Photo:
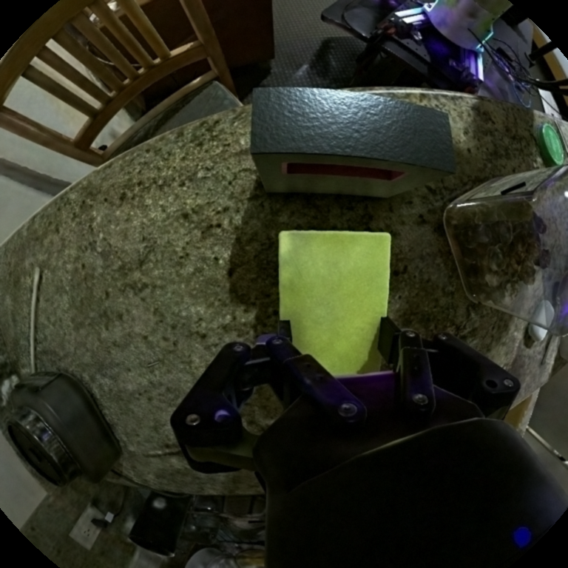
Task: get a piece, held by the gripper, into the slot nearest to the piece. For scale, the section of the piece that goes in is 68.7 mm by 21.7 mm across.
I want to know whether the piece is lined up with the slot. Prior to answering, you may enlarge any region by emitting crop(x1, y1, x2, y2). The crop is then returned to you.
crop(190, 130, 520, 460)
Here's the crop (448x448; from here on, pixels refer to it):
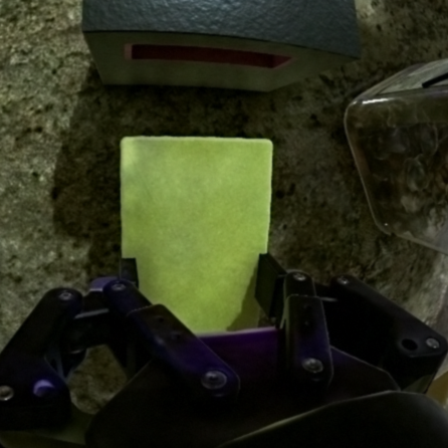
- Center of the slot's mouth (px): (211, 55)
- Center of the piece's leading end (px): (195, 136)
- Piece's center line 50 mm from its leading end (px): (193, 243)
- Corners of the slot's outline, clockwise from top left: (131, 44), (294, 57), (272, 68), (131, 59)
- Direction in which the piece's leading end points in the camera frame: [-0.01, -0.98, -0.18]
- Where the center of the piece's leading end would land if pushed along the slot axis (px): (195, 57)
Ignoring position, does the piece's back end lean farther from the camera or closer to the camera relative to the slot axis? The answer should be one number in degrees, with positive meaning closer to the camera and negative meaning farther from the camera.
0
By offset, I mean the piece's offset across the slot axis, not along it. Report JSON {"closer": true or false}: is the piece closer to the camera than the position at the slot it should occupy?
{"closer": false}
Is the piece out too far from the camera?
Yes
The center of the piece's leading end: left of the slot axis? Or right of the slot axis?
Left
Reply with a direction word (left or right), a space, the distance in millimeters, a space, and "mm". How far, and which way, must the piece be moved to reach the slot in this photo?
right 7 mm
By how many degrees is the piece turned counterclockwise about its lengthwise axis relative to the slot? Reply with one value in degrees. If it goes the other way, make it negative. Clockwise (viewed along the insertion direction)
0
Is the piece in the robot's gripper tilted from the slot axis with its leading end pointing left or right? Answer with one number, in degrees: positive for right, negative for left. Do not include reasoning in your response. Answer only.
-1
